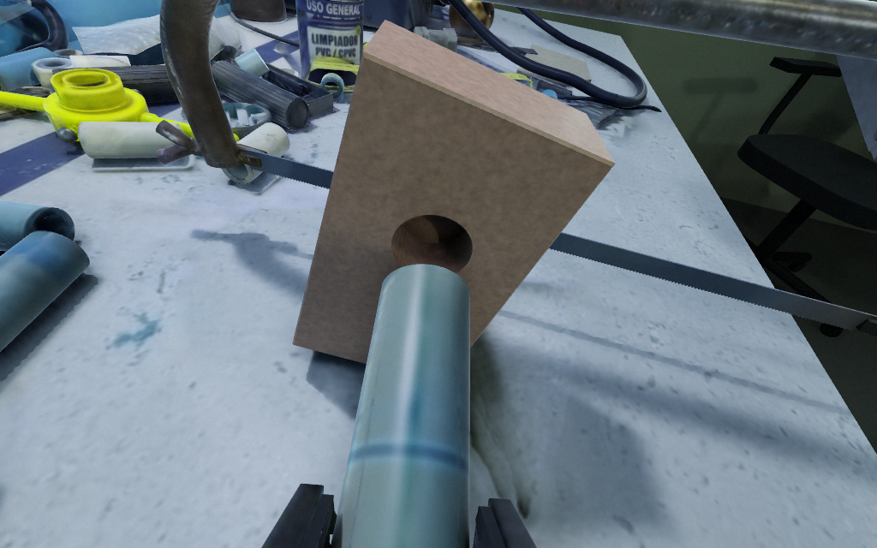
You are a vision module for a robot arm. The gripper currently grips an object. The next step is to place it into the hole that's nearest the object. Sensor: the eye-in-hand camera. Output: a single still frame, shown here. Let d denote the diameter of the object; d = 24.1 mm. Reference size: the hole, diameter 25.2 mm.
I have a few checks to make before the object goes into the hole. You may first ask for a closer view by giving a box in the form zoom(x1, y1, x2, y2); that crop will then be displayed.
zoom(140, 38, 650, 548)
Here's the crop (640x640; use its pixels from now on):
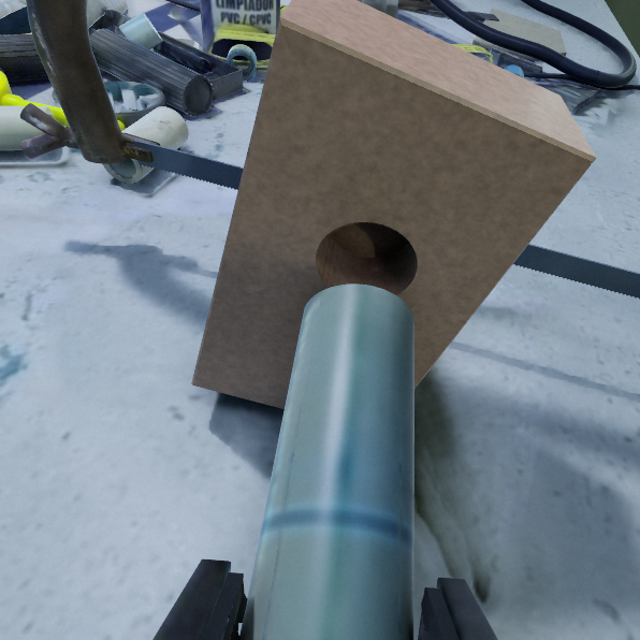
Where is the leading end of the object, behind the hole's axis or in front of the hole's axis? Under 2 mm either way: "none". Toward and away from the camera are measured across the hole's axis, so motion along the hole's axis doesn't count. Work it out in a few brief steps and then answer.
Leading end at x=358, y=320, hole at x=366, y=264
Gap along the axis ≈ 19.3 mm
Pushed straight in, it lands at x=364, y=263
Its miss has a component of 0.6 px toward the viewer
Scale that way ≈ 3.12 px/mm
Offset = 0.6 / 3.12 = 0.2 mm
Final answer: none
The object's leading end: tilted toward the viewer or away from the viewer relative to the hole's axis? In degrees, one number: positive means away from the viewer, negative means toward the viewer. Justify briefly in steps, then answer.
If it were straight, the object would be seen about 46° from end-on
It's seen about 51° from end-on
Its tail end leans 51 - 46 = 5° away from the viewer, so its leading end points toward the viewer
Final answer: -5
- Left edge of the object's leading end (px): x=303, y=314
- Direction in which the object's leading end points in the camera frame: [0.06, -0.75, 0.66]
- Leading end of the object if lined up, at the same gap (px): x=360, y=320
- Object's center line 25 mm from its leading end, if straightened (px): x=348, y=419
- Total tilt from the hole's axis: 5°
